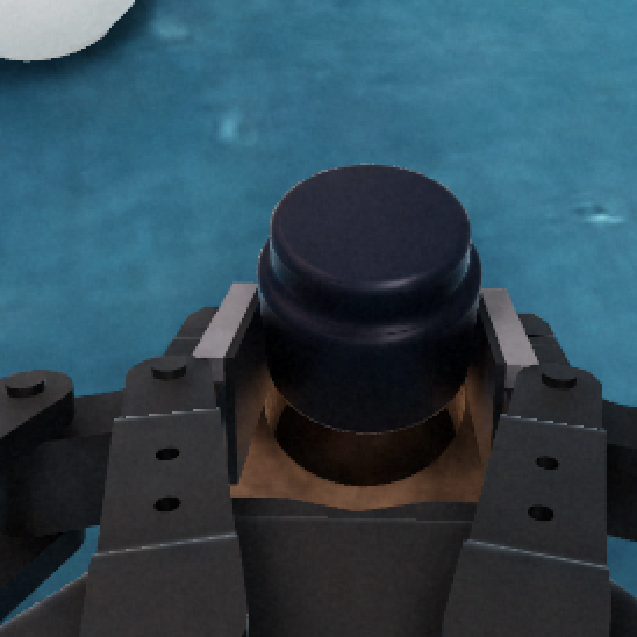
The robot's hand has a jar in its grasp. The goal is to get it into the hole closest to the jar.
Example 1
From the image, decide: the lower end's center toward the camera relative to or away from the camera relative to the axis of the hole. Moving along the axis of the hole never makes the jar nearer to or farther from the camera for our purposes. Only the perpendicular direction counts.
away
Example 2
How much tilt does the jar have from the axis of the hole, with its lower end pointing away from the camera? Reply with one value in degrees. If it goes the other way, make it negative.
-8
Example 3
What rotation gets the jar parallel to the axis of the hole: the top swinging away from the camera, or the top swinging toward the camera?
toward
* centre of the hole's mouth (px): (364, 390)
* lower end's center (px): (368, 354)
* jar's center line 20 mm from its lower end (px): (369, 280)
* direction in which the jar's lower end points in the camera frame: [-0.02, 0.79, 0.62]
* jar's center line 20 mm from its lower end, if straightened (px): (367, 291)
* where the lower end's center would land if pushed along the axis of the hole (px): (368, 380)
